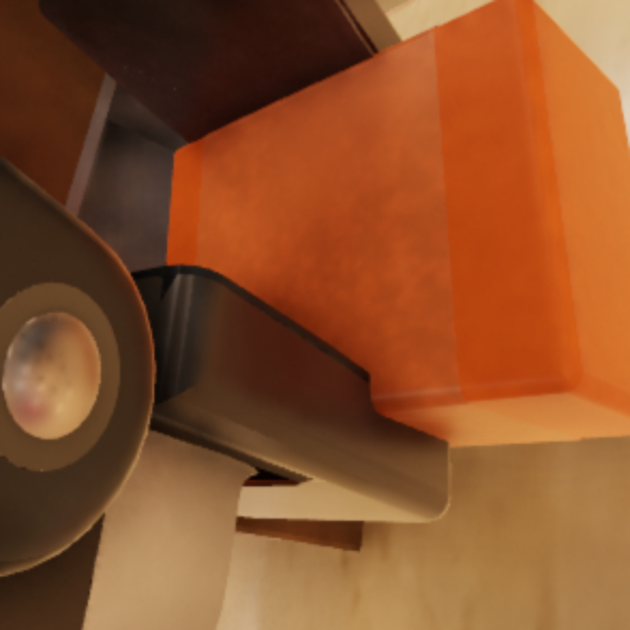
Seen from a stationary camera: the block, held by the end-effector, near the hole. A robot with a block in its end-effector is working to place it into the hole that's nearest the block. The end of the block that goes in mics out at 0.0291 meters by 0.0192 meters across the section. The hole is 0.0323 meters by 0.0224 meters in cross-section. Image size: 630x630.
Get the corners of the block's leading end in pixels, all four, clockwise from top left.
(170, 142), (296, 199), (293, 453), (144, 440)
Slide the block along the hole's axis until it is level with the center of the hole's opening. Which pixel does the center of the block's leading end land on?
(192, 310)
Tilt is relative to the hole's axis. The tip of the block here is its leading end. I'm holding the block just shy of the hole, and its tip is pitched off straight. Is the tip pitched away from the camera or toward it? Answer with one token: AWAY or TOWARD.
TOWARD
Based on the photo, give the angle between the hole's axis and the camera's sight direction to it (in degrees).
37 deg
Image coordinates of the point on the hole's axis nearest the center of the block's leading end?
(216, 206)
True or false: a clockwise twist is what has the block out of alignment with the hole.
False
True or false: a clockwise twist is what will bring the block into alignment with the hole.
True
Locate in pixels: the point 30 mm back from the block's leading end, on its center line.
(507, 235)
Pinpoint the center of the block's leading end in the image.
(232, 300)
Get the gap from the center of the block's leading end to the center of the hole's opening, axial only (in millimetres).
7.1 mm
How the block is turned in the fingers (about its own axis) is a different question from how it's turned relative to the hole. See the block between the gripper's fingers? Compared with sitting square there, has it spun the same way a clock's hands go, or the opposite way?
It has spun the opposite way to a clock's hands, by 8°.
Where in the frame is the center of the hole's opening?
(177, 221)
